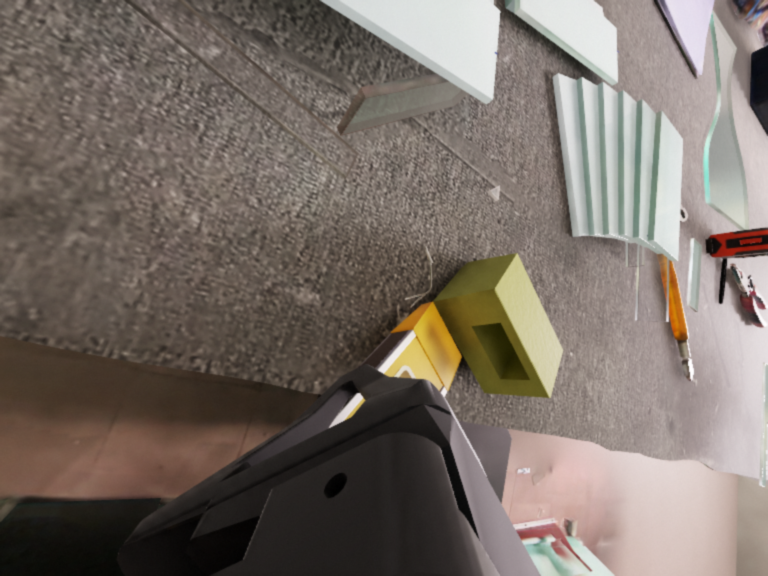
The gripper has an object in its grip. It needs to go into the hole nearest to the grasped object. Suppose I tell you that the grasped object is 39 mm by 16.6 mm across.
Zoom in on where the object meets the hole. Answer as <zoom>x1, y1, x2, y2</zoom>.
<zoom>370, 190, 600, 420</zoom>
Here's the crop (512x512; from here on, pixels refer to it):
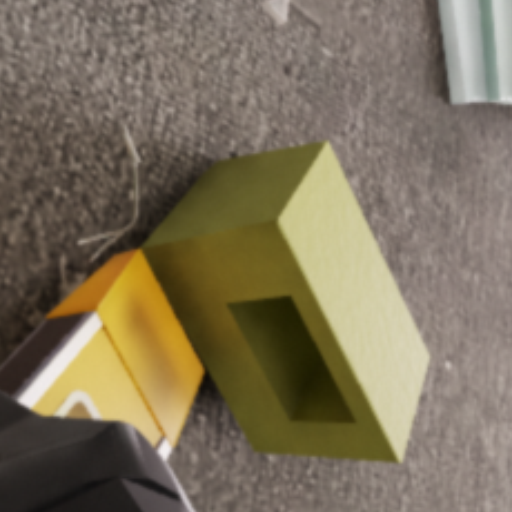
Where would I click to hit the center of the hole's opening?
(290, 362)
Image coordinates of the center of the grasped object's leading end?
(161, 312)
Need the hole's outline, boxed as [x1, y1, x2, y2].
[225, 295, 356, 423]
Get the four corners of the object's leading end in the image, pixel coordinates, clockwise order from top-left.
(116, 253), (140, 247), (205, 370), (180, 372)
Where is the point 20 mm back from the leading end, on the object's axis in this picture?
(127, 357)
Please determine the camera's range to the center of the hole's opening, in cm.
18.4 cm
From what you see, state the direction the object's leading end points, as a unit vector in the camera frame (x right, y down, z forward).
[0.56, -0.45, 0.69]
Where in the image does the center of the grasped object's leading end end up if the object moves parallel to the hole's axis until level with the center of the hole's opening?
(175, 292)
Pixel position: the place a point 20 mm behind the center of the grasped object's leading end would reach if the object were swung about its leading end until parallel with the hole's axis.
(125, 360)
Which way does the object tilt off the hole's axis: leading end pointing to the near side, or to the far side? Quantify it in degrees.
Far side, 4 deg
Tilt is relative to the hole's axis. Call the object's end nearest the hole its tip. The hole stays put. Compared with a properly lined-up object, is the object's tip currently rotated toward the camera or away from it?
The tip is rotated 4° away from the camera.
